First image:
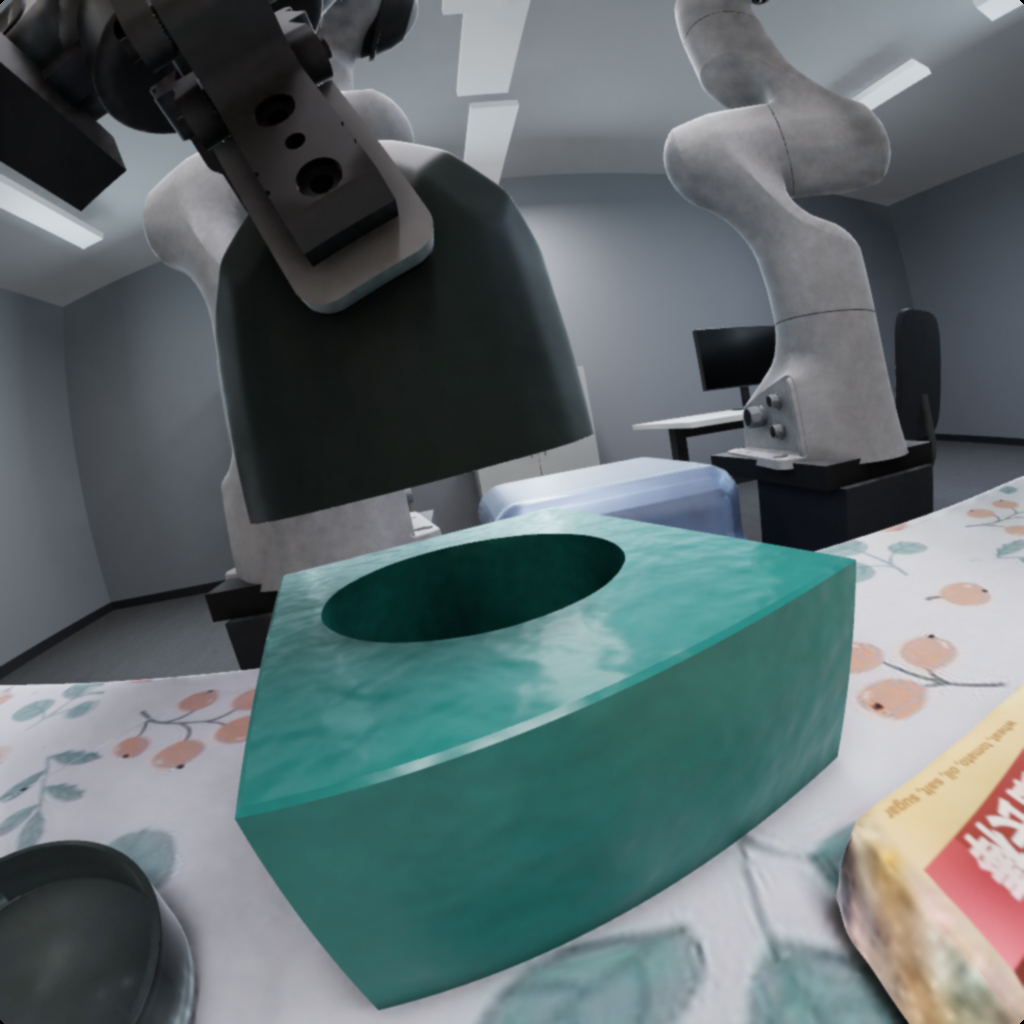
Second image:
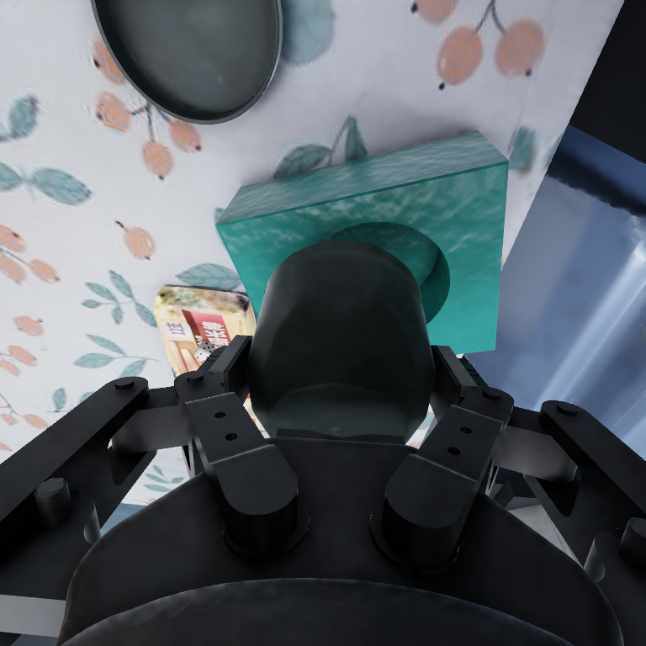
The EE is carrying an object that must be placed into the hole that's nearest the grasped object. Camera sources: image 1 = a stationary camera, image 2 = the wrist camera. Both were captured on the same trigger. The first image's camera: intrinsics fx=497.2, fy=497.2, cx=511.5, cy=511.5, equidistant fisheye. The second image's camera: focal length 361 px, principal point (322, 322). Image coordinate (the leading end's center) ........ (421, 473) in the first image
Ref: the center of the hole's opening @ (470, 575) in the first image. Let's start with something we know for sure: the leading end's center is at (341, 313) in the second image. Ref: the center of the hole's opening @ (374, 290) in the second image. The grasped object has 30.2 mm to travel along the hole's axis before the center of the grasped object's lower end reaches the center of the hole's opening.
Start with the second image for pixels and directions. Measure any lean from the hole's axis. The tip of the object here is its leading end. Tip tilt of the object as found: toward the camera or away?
As found, the tip is tilted 3° away from the camera.

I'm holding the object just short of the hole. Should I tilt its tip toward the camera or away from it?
Toward the camera.

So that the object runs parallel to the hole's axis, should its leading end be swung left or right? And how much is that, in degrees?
Right, 1 deg

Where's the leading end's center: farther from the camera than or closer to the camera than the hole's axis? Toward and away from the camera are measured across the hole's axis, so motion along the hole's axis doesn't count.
Closer

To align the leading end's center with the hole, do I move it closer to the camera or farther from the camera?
Farther

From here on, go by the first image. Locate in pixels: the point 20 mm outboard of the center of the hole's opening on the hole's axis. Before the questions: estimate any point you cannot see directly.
(455, 502)

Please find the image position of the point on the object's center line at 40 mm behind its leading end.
(380, 301)

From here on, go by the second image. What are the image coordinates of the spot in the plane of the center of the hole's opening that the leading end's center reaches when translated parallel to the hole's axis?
(343, 279)

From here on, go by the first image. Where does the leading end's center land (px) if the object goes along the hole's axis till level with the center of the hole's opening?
(448, 601)

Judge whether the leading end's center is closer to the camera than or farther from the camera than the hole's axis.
Closer
